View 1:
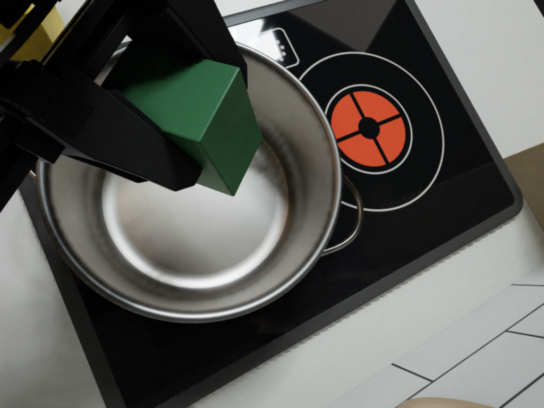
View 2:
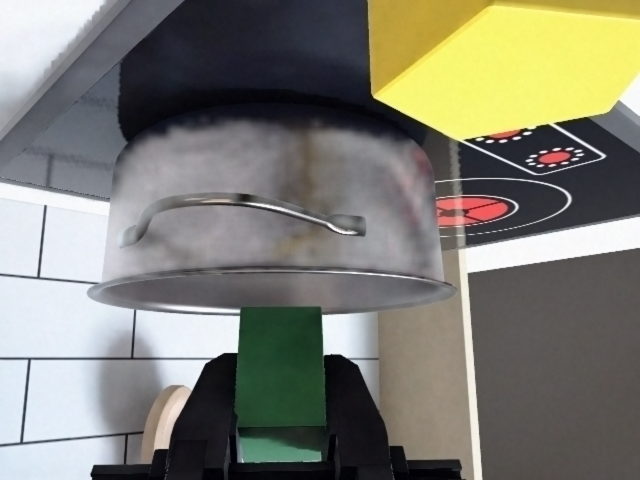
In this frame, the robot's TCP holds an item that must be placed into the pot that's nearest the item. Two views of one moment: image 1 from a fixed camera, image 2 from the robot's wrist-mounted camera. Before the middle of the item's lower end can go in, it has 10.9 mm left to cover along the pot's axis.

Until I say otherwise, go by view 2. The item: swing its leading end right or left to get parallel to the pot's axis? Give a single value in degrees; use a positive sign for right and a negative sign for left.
-1

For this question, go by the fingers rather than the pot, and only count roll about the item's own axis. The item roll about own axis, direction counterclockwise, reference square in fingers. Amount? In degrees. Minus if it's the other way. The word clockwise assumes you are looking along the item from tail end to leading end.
1

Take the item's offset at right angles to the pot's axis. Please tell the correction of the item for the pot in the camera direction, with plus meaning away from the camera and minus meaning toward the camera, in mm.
+1 mm

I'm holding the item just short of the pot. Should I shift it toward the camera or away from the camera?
I should shift it away from the camera.

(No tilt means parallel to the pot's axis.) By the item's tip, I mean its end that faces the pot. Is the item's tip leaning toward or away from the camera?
It's leaning away from the camera.

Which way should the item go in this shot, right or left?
It should go left.

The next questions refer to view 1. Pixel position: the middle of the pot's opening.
[203, 166]

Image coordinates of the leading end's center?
[204, 152]

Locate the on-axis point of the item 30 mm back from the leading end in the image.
[172, 103]

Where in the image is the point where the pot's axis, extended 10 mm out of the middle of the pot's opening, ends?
[203, 157]

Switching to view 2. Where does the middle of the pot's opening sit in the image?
[276, 300]

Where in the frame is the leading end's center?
[282, 332]

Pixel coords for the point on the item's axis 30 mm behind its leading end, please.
[281, 421]

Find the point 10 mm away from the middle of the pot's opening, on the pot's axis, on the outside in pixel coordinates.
[276, 330]

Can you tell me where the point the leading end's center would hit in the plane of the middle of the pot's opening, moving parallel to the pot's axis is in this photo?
[282, 300]

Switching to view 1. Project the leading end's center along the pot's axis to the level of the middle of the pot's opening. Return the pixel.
[203, 161]
